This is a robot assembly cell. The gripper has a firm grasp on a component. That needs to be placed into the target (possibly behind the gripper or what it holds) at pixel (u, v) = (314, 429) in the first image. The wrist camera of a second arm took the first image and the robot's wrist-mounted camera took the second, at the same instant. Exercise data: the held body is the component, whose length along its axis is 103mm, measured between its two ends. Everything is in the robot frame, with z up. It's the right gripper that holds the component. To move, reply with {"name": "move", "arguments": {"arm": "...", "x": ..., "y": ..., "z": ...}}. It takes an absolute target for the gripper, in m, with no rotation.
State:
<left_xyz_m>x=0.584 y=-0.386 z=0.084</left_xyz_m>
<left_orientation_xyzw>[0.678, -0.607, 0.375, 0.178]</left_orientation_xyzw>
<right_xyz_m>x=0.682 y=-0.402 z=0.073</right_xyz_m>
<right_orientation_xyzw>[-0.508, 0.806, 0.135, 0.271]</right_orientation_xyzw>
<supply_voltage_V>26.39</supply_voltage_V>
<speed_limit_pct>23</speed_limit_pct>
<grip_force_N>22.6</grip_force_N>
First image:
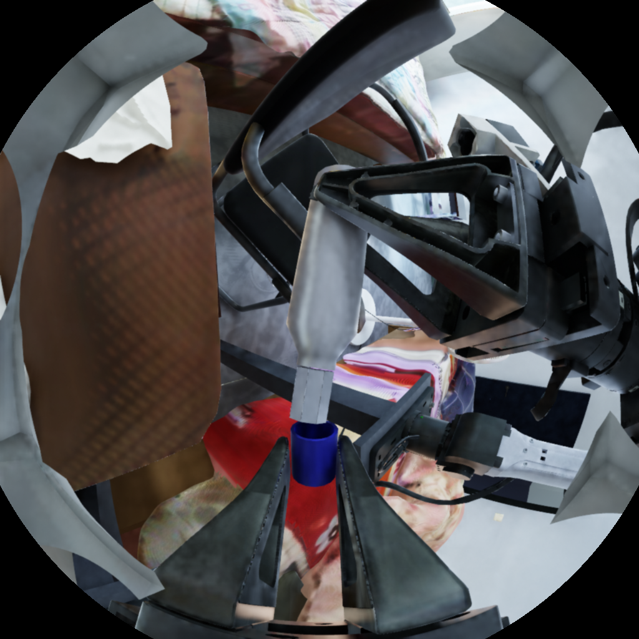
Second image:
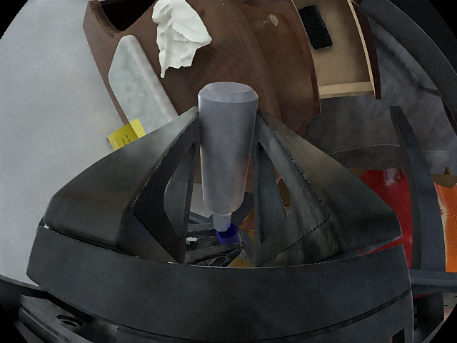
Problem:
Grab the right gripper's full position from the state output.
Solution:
x=0.682 y=-0.402 z=0.073
